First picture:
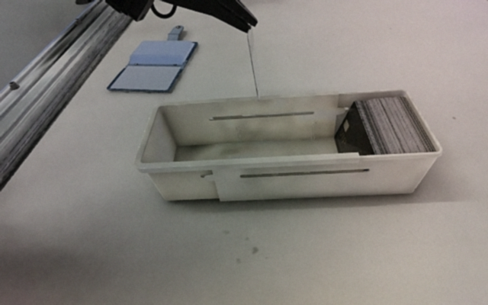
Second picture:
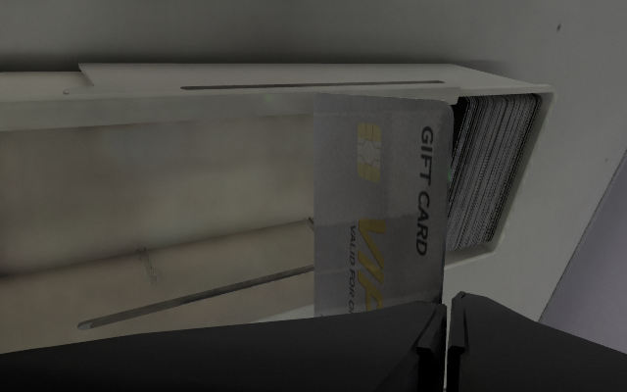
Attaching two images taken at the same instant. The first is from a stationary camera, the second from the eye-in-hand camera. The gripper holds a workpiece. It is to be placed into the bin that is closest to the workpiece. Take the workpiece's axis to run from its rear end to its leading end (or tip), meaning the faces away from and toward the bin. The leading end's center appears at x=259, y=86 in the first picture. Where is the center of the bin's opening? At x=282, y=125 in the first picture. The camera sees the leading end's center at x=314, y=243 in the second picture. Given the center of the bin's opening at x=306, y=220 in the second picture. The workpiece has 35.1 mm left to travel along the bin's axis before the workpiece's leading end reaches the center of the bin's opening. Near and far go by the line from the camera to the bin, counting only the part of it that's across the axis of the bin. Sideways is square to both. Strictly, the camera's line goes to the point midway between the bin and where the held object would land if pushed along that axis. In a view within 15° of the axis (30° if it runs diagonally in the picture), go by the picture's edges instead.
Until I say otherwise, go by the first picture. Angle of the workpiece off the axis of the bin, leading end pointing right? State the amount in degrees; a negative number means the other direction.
6
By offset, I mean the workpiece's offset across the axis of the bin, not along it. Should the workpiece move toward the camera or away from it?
toward
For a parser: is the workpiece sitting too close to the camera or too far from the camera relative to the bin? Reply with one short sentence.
It is too far from the camera.
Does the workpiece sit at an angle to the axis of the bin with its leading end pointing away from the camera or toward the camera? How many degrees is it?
16° toward
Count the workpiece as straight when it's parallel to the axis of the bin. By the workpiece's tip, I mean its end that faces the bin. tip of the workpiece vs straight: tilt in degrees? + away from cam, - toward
-16°
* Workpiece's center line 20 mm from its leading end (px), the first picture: x=255, y=65
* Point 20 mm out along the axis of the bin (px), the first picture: x=282, y=109
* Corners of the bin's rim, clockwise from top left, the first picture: x=160, y=105, x=405, y=89, x=442, y=151, x=139, y=166
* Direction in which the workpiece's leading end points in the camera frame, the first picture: [0.18, 0.86, 0.47]
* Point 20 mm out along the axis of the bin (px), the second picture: x=335, y=248
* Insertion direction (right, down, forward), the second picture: [-0.51, -0.46, 0.73]
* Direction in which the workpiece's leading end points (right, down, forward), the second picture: [-0.43, -0.22, 0.87]
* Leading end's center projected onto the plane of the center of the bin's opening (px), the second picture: x=262, y=188
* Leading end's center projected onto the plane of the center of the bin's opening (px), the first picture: x=261, y=116
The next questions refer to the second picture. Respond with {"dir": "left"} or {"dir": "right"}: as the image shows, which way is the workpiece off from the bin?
{"dir": "left"}
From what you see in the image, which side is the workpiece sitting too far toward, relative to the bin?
The left
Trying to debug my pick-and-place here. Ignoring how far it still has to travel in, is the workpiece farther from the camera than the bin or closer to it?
Closer
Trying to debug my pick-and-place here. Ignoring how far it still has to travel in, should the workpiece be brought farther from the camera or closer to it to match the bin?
Farther
